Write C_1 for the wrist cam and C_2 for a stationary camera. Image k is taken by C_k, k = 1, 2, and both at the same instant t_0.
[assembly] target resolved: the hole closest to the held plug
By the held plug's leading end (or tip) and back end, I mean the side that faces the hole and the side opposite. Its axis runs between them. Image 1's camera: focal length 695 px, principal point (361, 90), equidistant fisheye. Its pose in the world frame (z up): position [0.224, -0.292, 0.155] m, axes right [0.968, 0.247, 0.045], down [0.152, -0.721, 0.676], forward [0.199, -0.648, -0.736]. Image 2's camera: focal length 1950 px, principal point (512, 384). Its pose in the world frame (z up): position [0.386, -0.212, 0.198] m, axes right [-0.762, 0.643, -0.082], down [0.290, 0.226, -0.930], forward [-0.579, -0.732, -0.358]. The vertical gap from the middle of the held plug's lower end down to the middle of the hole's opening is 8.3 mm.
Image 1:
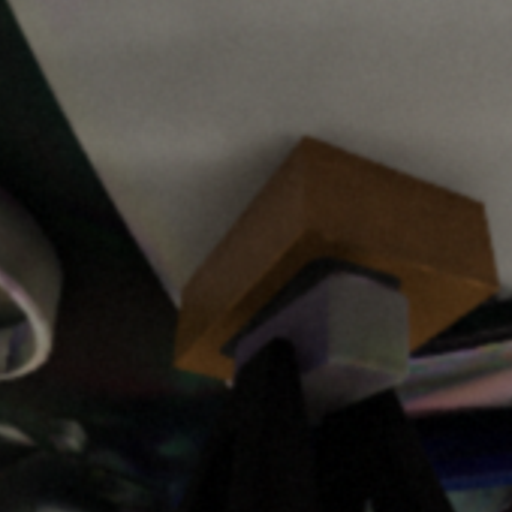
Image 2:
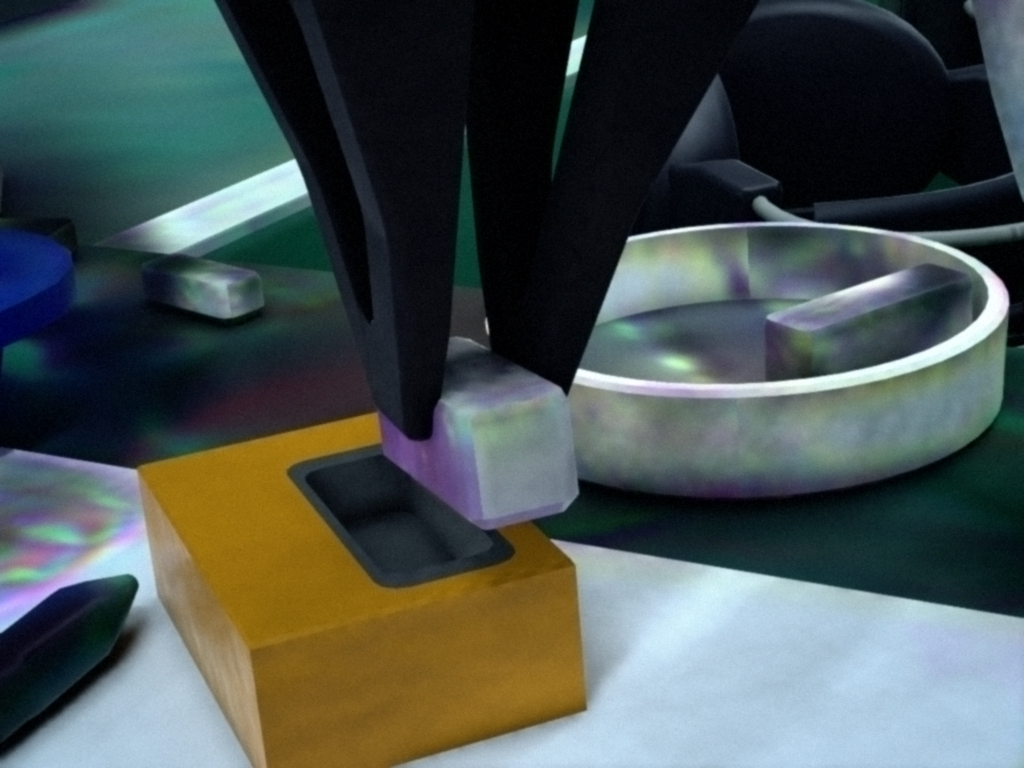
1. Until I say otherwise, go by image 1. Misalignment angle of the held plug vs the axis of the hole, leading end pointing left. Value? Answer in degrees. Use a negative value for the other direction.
-3
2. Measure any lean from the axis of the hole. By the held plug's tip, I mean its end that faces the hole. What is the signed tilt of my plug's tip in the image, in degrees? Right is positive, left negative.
3°
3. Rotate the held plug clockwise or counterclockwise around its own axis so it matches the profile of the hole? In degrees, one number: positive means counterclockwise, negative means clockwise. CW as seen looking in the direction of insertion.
0
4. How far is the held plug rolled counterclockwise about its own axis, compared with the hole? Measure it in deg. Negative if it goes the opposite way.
0
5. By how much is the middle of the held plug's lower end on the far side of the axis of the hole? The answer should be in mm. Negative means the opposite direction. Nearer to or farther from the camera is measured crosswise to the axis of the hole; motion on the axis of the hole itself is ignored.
-18.0
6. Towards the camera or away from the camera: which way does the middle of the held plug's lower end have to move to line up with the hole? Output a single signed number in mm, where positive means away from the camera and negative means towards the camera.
18.0
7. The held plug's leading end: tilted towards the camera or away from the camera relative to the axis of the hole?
Towards
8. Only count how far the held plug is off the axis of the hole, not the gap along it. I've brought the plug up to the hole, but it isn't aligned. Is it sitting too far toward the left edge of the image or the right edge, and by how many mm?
The right edge, 2.3 mm
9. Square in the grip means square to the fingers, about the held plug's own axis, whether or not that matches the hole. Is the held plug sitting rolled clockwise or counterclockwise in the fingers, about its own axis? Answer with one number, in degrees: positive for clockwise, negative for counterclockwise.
1
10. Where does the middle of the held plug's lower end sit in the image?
(315, 314)
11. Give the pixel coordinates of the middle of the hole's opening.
(302, 321)
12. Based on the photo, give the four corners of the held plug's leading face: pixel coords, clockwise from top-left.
(236, 336), (334, 263), (410, 286), (300, 353)
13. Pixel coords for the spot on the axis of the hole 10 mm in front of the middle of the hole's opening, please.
(302, 366)
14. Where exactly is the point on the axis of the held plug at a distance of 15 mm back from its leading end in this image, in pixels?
(310, 396)
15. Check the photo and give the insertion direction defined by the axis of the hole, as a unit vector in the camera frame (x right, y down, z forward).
[-0.04, -0.68, 0.74]
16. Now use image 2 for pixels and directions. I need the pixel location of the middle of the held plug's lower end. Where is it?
(477, 486)
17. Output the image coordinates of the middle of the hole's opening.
(394, 508)
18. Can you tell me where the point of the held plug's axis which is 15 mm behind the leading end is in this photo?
(463, 375)
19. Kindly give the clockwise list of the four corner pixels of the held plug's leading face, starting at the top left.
(383, 463), (478, 442), (583, 511), (477, 537)
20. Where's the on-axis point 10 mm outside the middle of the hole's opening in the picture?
(386, 442)
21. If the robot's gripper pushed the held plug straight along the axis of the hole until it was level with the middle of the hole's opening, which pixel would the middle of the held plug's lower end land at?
(483, 543)
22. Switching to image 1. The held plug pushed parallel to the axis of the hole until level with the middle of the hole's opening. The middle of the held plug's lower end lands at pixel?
(314, 274)
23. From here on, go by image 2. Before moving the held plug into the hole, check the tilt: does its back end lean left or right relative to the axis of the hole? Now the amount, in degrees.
Left, 2 deg
